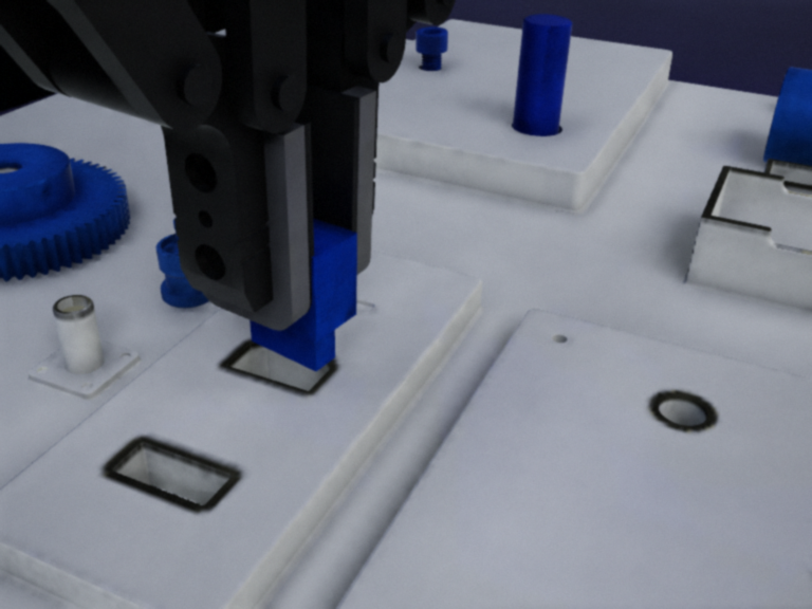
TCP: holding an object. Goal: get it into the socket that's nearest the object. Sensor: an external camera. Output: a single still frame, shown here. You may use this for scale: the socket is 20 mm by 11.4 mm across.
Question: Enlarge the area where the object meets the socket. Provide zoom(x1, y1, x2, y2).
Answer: zoom(140, 230, 440, 530)
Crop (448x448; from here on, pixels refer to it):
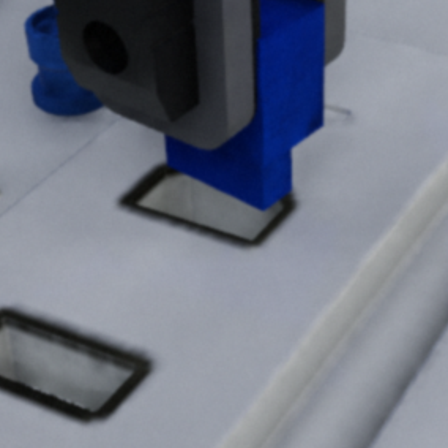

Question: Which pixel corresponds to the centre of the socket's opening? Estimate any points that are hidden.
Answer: (212, 198)

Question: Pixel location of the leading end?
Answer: (233, 174)

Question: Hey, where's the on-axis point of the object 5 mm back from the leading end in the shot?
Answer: (232, 142)

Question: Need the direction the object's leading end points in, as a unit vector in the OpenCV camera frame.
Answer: [-0.03, 0.85, 0.52]

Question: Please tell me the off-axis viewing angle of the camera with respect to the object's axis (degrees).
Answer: 56°

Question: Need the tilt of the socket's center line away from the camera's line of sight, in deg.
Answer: 54°

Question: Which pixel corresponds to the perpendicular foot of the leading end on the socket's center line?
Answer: (208, 132)

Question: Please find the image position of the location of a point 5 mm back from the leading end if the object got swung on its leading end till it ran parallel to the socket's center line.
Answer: (232, 142)

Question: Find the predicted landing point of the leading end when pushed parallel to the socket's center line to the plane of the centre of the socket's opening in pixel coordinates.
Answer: (237, 242)

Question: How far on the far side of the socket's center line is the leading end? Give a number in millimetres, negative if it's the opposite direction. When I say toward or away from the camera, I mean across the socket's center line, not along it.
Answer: -10.5

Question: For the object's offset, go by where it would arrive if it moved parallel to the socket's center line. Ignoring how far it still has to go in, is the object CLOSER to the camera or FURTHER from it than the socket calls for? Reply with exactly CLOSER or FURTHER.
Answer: CLOSER

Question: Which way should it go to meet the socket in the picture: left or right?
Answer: Left

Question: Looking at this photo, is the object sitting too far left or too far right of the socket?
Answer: It's sitting too far right.

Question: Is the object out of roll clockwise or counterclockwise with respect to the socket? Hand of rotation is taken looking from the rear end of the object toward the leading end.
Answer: Clockwise

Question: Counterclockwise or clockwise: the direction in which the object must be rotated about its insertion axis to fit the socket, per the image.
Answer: counterclockwise
